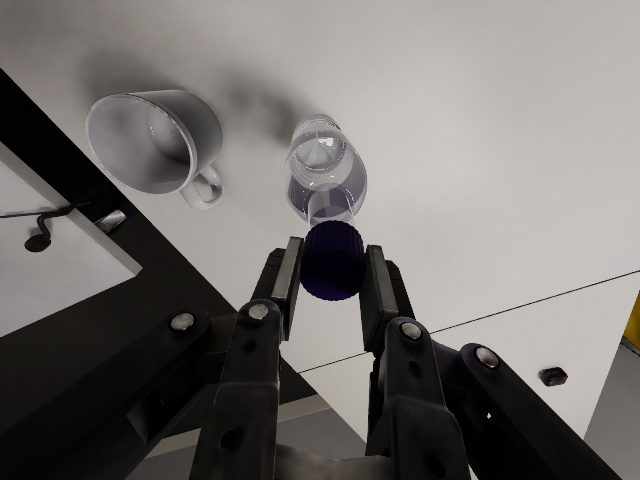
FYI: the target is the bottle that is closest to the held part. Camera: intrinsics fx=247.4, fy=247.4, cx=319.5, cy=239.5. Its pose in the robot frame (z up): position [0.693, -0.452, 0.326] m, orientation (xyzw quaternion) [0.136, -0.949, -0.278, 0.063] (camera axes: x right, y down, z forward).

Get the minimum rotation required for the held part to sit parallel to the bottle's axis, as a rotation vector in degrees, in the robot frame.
[1, -6, 0]
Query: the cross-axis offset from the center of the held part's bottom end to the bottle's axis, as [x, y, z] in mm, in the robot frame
[2.0, -5.7, 0.0]
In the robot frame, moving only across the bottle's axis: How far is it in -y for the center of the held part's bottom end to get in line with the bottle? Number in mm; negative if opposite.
6
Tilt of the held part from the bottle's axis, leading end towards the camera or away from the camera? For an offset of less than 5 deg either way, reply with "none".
none
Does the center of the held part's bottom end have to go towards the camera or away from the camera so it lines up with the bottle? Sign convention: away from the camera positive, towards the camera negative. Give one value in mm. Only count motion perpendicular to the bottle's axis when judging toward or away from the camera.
-6
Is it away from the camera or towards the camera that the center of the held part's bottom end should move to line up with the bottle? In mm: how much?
6 mm towards
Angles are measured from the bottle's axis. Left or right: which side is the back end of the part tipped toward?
Left
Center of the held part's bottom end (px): [333, 245]
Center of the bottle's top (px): [328, 208]
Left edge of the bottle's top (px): [303, 212]
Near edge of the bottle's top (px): [324, 183]
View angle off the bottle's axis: 26 deg
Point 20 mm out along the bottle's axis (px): [331, 224]
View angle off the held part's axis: 34 deg
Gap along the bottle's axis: 31 mm
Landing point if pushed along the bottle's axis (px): [329, 216]
